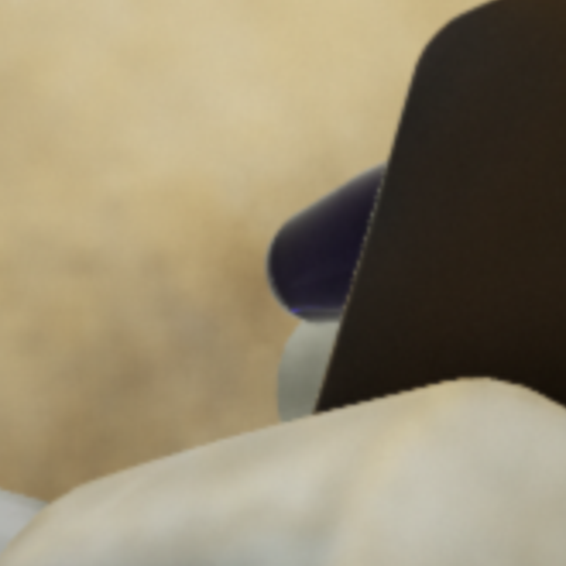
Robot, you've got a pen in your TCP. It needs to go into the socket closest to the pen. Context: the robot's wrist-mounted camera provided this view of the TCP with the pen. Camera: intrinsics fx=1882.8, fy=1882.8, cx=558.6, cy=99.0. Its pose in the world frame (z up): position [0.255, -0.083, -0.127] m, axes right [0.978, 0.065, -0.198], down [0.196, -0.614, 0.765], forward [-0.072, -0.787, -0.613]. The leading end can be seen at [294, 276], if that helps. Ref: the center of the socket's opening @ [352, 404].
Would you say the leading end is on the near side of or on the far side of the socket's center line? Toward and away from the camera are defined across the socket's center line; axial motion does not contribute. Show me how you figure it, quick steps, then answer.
Leading end at [294, 276], socket at [352, 404]
Gap along the axis ≈ 2.2 mm
Pushed straight in, it lands at [265, 286]
Its miss has a component of 49.7 px to the near side
Scale that way ≈ 13.83 px/mm
Offset = 49.7 / 13.83 = 3.6 mm
Answer: near side

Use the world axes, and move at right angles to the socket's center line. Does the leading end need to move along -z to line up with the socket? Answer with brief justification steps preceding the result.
Move toward the bottom of the picture ≈ 7.3 mm, along [0.48, -0.50, 0.72]
Move to the far side ≈ 3.6 mm, along [0.50, -0.52, -0.69]
z: 7.3 × 0.72 + 3.6 × -0.69 = 2.8 mm
Answer: no

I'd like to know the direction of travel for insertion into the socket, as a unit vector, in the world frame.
[-0.72, -0.70, 0.00]

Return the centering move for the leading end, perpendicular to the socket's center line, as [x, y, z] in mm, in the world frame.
[5.4, -5.5, 2.8]

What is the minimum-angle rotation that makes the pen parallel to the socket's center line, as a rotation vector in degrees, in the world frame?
[0, 0, 1]
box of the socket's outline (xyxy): [276, 307, 423, 504]
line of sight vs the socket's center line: 44 degrees
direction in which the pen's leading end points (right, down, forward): [-0.76, 0.28, 0.59]
